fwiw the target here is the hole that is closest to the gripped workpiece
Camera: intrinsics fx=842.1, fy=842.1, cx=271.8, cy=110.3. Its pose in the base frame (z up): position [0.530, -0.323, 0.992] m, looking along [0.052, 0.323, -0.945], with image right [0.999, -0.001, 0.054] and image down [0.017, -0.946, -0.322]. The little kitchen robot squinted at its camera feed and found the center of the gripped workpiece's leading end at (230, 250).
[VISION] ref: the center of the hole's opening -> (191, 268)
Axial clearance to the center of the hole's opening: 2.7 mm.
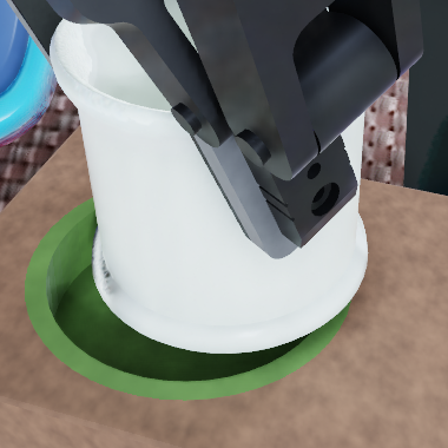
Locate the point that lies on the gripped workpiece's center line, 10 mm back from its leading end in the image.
(229, 219)
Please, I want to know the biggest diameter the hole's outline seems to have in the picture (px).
287
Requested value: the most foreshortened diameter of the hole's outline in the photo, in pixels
196
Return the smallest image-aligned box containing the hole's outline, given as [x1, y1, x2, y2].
[46, 184, 332, 381]
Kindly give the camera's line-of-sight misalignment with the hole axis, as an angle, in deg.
47
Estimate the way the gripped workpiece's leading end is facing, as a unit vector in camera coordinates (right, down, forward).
[0.01, 0.83, 0.56]
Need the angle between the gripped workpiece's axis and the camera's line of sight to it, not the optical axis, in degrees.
47
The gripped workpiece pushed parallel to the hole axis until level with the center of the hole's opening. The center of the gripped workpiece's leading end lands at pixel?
(230, 259)
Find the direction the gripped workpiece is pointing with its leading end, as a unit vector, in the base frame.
[0.05, -0.60, -0.80]
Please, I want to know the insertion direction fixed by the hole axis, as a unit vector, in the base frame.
[0.00, -0.63, -0.78]
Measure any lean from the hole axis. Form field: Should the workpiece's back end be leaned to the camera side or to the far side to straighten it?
The back end should be leaned 2° to the far side.
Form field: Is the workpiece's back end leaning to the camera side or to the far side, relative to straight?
The back end leans 2° to the camera side.
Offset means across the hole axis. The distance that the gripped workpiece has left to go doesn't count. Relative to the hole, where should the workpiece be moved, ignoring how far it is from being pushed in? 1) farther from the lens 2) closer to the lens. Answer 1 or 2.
2
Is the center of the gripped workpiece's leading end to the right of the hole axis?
Yes
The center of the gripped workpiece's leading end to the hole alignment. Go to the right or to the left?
Left
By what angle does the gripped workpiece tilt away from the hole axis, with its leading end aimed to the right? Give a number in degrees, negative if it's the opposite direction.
3
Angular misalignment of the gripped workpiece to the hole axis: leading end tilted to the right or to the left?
Right
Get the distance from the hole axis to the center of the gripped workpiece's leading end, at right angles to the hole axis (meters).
0.0098
